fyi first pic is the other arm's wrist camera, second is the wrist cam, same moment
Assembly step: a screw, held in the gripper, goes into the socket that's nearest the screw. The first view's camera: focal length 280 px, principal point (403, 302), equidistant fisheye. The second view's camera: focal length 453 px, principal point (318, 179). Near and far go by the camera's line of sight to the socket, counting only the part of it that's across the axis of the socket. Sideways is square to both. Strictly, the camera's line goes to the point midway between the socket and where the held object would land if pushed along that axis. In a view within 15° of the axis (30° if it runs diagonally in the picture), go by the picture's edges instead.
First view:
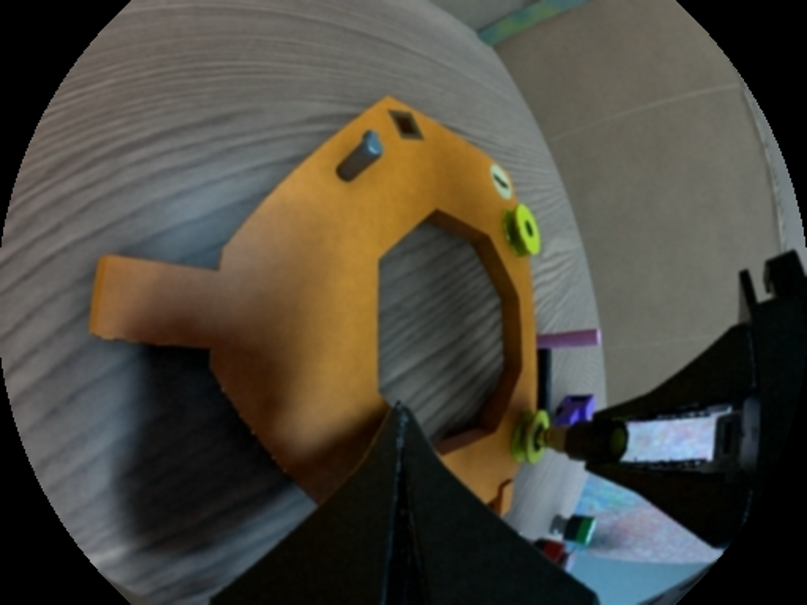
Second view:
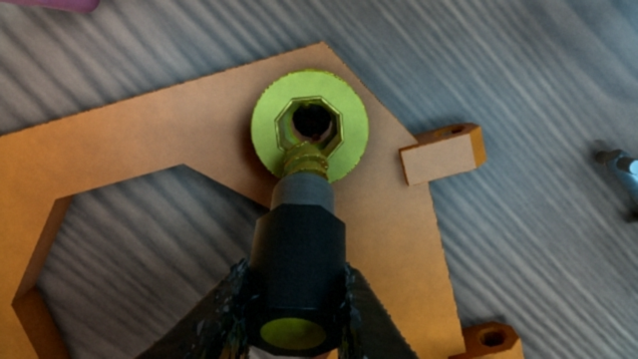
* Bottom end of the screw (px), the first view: (543, 437)
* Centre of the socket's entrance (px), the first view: (539, 437)
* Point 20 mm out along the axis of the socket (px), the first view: (570, 440)
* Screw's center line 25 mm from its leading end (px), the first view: (573, 440)
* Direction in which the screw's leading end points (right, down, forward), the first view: [-0.23, 0.32, 0.92]
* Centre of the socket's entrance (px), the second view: (309, 131)
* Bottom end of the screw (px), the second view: (307, 155)
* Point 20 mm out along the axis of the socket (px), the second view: (307, 144)
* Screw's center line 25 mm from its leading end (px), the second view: (301, 223)
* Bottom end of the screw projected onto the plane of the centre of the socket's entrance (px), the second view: (307, 151)
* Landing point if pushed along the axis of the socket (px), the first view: (536, 436)

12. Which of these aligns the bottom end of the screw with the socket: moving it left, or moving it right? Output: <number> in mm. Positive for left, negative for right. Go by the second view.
-0.6

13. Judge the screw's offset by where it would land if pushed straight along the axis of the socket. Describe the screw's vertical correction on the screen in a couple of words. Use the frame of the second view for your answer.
Move it up

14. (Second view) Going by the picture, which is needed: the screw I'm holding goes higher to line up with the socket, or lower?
higher

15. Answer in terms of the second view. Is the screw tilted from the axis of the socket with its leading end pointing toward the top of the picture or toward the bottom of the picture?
Up

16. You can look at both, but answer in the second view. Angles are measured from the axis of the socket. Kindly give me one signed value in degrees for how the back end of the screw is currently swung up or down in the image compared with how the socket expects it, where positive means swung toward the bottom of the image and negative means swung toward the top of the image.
+29°

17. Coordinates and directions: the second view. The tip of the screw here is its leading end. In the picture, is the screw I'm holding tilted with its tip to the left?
No

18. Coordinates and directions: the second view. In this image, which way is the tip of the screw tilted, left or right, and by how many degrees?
Right, 2 degrees

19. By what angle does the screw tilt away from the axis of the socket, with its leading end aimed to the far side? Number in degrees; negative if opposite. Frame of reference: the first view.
29
